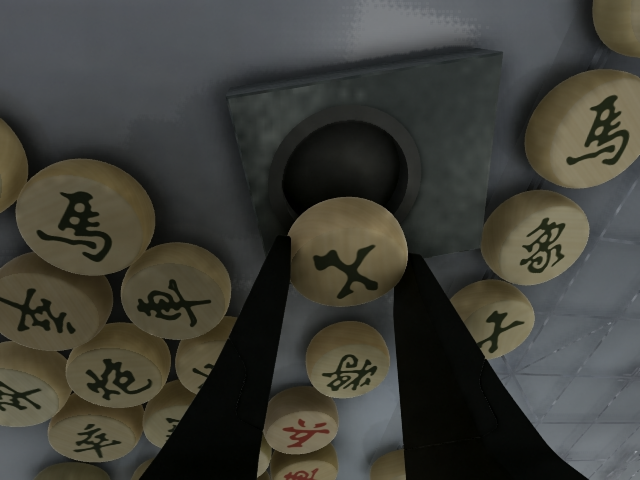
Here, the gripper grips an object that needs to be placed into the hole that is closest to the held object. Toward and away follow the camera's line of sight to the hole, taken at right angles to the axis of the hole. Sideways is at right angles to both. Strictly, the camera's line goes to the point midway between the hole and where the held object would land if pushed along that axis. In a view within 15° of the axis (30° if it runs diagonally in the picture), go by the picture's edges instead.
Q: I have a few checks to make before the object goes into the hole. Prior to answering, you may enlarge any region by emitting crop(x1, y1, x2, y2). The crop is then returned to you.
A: crop(160, 50, 520, 410)
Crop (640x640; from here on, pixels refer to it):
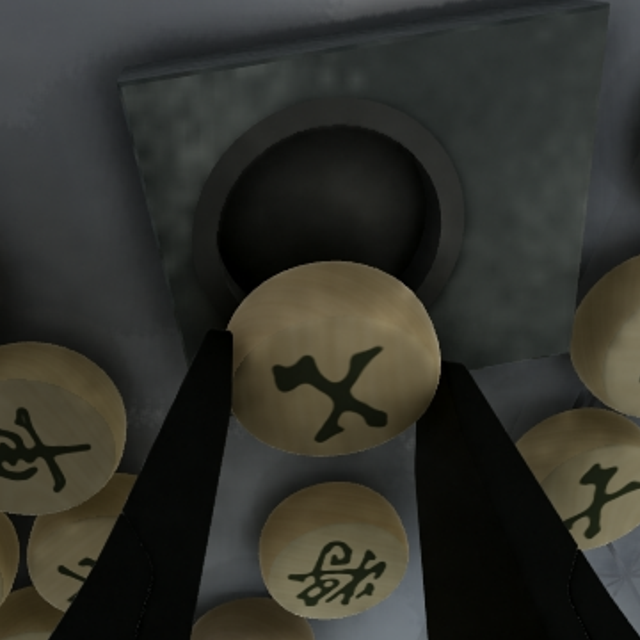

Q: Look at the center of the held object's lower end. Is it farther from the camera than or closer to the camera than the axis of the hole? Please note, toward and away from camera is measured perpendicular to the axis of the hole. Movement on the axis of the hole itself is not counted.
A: farther

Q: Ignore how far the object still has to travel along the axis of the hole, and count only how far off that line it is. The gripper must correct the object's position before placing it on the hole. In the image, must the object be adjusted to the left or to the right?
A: To the right

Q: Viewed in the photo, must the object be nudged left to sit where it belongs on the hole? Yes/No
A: No

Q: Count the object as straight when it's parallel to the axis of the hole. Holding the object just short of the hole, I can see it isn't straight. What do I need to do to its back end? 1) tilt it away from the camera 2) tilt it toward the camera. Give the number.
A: 2

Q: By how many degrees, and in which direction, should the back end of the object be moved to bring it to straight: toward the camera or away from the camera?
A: 10°, toward the camera

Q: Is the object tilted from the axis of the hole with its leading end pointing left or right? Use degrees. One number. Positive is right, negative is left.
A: +8

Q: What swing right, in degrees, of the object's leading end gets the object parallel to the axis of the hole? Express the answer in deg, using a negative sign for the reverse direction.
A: -8
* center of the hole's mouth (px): [330, 241]
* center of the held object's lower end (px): [325, 337]
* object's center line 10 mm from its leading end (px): [331, 379]
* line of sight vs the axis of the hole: 25 degrees
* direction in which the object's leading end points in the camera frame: [-0.07, -0.68, 0.73]
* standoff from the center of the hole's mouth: 4.5 mm
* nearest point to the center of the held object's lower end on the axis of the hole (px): [336, 251]
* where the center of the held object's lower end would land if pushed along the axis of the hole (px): [320, 325]
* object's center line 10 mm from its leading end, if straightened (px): [336, 368]
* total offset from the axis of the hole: 16.4 mm
